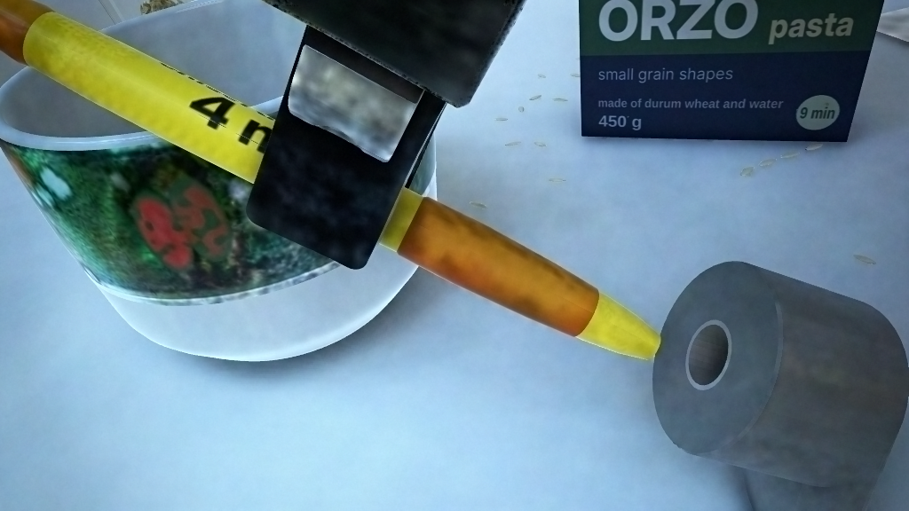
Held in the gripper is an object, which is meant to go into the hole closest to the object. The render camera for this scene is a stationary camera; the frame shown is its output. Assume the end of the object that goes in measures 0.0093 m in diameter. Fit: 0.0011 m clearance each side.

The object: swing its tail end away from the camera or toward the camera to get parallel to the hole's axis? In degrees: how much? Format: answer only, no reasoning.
Toward, 7 deg
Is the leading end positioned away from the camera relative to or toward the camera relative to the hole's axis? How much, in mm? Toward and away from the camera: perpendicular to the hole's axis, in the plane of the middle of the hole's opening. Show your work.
Leading end at [654, 348], hole at [707, 354]
Gap along the axis ≈ 10.4 mm
Pushed straight in, it lands at [703, 362]
Its miss has a component of 2.2 px away from the camera
Scale that way ≈ 3.21 px/mm
Offset = 2.2 / 3.21 = 0.7 mm
Answer: Away, 0.7 mm
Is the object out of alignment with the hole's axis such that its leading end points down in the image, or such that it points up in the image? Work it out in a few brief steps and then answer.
Leading end at [654, 348]
50 mm back along its center line: [412, 226]
If it were straight, that would be at [397, 272]
The difference has a component of 49.0 px up in the image
At about 5.74 px/mm, that's 49.0 / 5.74 = 8.5 mm
Its tail end leans asin(8.5 / 50) = 10° that way, so its leading end points down in the image
Answer: Down
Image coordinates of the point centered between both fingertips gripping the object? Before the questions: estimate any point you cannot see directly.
[332, 213]
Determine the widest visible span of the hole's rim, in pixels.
62 px
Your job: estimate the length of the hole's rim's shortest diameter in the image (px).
37 px
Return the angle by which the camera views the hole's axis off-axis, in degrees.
56 deg
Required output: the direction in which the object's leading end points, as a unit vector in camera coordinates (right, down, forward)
[0.89, 0.45, 0.08]
